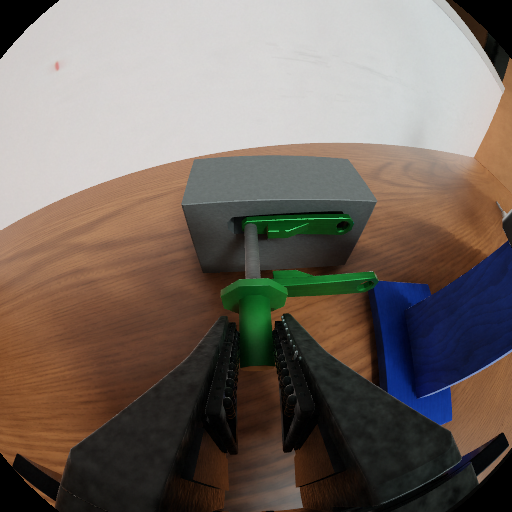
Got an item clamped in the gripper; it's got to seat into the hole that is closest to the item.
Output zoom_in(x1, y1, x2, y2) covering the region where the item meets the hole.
zoom_in(210, 150, 470, 410)
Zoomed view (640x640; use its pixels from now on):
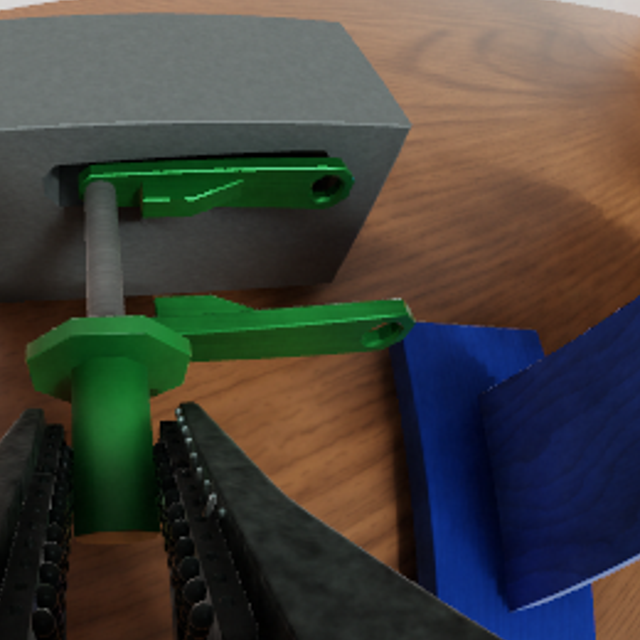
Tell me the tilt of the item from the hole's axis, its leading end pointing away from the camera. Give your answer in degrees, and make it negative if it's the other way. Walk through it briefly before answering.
If it were straight, the item would be seen about 47° from end-on
It's seen about 45° from end-on
Its back end leans 47 - 45 = 2° towards the camera, so its leading end points away from the camera
Answer: 2
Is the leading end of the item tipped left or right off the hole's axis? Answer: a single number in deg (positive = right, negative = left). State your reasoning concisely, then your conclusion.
Leading end at [220, 177]
50 mm back along its center line: [265, 368]
If it were straight, that would be at [269, 370]
The difference has a component of 4.0 px left
At about 5.41 px/mm, that's 4.0 / 5.41 = 0.7 mm
Its back end leans asin(0.7 / 50) = 1° that way, so its leading end points right
Answer: 1
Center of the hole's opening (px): [194, 180]
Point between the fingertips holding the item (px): [112, 432]
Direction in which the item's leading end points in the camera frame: [-0.05, -0.78, 0.62]
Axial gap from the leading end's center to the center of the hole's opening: 1.3 mm
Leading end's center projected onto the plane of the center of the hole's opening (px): [219, 173]
